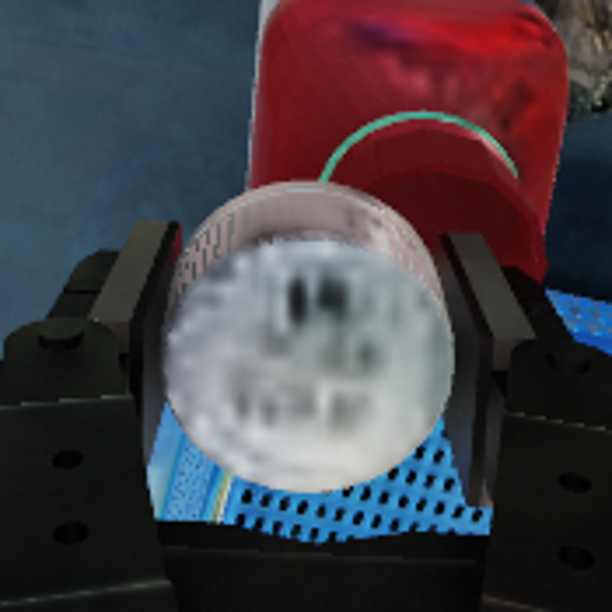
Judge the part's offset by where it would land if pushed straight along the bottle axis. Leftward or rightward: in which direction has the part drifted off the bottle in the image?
Leftward

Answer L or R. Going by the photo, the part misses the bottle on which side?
L

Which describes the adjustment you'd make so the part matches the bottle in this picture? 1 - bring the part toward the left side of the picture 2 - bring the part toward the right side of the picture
2

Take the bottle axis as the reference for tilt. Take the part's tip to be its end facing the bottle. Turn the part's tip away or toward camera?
toward
